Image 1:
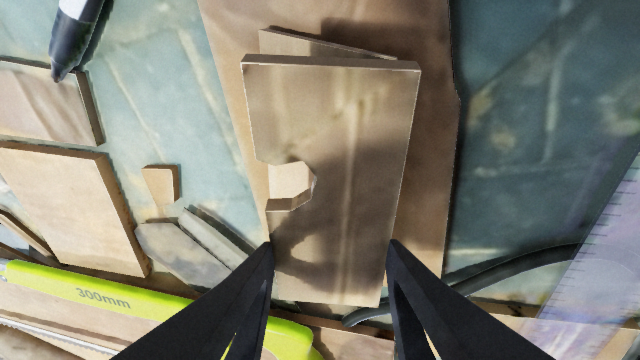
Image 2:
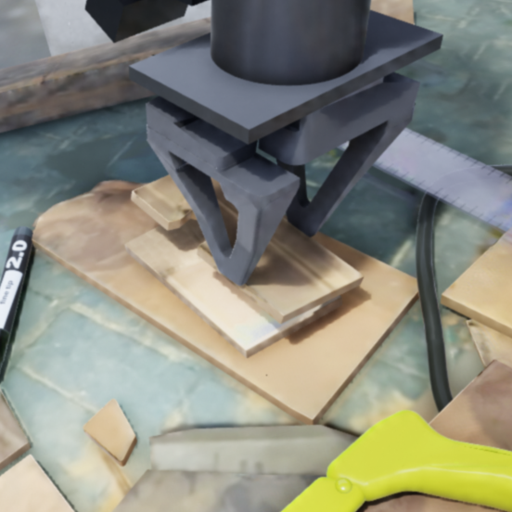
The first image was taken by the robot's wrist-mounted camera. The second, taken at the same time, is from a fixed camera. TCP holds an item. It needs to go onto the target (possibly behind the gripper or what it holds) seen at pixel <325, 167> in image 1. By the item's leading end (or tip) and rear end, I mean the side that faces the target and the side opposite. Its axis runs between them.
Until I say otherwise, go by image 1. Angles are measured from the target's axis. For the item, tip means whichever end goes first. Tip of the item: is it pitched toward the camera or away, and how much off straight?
Toward, 2°

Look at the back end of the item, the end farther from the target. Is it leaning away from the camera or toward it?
Away

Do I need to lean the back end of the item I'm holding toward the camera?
Yes.

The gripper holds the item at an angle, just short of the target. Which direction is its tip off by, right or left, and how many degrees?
Left, 11 degrees

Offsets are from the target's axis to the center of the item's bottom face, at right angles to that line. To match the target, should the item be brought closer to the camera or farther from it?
Closer

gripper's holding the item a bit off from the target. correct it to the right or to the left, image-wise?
to the left
